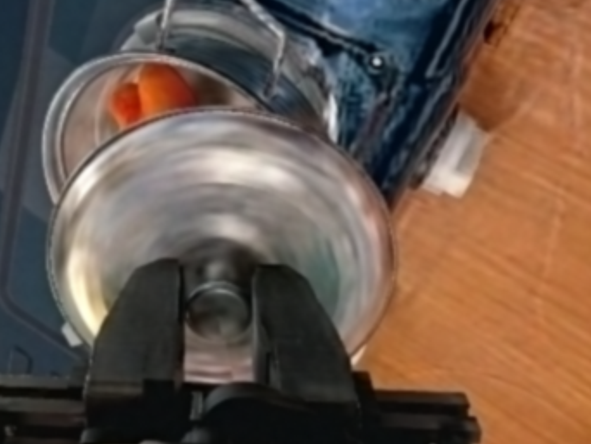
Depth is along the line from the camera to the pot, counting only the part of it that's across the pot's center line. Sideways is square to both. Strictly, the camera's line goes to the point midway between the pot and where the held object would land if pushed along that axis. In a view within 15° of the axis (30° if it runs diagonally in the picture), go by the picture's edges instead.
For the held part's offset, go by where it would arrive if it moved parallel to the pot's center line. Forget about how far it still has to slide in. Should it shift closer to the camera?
No

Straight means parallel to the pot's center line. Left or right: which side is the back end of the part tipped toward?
Right

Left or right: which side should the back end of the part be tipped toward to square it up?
Left

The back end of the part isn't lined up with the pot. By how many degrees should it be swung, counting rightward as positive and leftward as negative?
-17°

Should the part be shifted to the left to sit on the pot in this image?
Yes

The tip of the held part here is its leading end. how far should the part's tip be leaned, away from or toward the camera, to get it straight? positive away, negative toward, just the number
-19°

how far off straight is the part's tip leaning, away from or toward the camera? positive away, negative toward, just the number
+19°
